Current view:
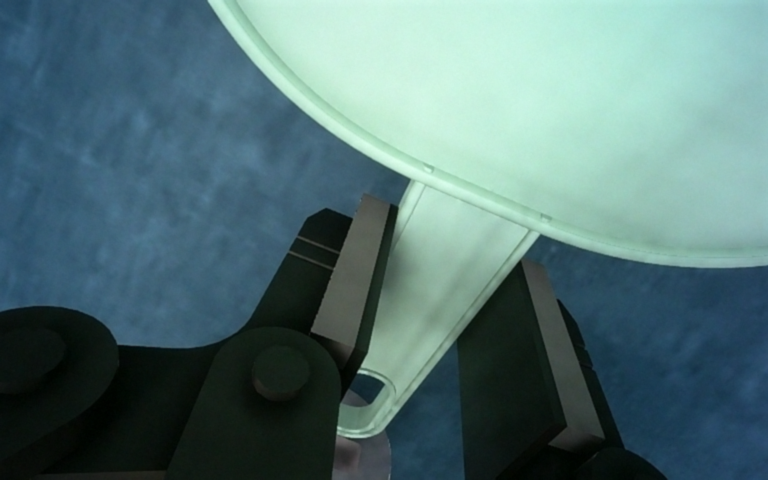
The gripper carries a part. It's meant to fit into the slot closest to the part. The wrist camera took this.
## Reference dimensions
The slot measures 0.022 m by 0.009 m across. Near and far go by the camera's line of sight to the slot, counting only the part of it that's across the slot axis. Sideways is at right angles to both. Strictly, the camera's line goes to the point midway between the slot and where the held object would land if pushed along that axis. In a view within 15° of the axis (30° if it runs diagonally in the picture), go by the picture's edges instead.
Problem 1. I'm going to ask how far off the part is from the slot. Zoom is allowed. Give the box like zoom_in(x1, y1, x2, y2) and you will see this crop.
zoom_in(170, 200, 450, 480)
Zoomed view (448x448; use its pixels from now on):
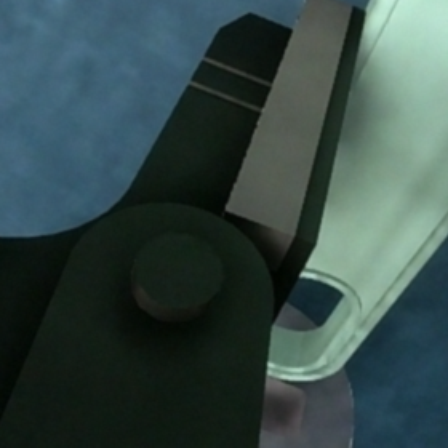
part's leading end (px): (268, 355)
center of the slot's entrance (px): (242, 394)
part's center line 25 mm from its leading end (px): (320, 272)
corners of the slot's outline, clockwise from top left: (190, 348), (307, 390), (297, 441), (172, 397)
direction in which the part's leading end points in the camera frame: [-0.36, 0.73, 0.58]
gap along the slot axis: 8 mm
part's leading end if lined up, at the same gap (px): (256, 370)
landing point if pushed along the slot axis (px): (254, 379)
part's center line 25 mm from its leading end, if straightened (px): (319, 270)
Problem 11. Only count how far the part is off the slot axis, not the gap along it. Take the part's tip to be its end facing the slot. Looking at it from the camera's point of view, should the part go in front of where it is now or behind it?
front
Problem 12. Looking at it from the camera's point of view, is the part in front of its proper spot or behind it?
behind
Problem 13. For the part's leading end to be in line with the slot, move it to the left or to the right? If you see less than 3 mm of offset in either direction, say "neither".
neither
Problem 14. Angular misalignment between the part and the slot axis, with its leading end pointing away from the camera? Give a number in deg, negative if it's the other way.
0
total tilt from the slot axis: 1 deg
